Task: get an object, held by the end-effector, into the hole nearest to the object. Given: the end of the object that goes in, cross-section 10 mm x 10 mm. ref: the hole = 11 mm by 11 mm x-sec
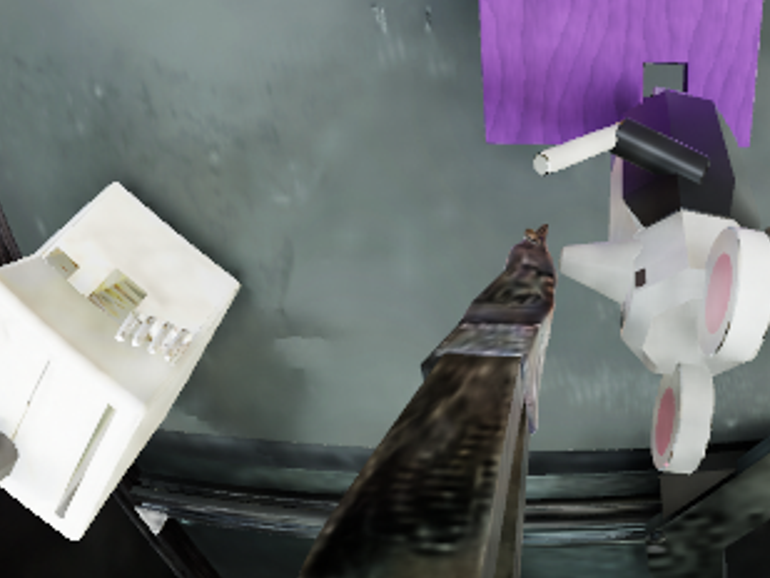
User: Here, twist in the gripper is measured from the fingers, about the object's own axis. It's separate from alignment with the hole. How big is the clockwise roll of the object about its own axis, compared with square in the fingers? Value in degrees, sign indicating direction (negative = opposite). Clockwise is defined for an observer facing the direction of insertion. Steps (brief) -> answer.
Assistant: Across its leading end, its midline runs from (651, 98) to (682, 105)
Square in the fingers, that would run from (651, 101) to (683, 102)
So it's rolled about 12° clockwise
So: +12

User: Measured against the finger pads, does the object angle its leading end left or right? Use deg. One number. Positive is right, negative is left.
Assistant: +1

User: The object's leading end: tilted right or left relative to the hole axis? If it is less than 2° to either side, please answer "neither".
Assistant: neither

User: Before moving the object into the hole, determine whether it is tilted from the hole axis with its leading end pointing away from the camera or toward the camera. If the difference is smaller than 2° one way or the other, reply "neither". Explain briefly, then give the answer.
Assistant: If it were straight, the object would be seen about 21° from end-on
It's seen about 25° from end-on
Its rear end leans 25 - 21 = 4° away from the camera, so its leading end points toward the camera
So: toward

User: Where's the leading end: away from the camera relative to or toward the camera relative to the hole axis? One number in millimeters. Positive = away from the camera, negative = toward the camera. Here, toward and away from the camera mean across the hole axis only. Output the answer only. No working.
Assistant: +1.5

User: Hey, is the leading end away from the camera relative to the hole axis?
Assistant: yes

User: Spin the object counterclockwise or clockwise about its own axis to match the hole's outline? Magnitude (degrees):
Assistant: counterclockwise, 12°

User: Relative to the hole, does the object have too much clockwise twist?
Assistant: Yes.
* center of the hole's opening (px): (664, 84)
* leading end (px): (667, 102)
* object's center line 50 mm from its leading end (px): (682, 210)
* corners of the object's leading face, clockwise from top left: (656, 84), (687, 91), (678, 119), (647, 112)
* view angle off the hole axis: 19°
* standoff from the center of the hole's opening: 9.2 mm
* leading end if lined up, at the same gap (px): (666, 96)
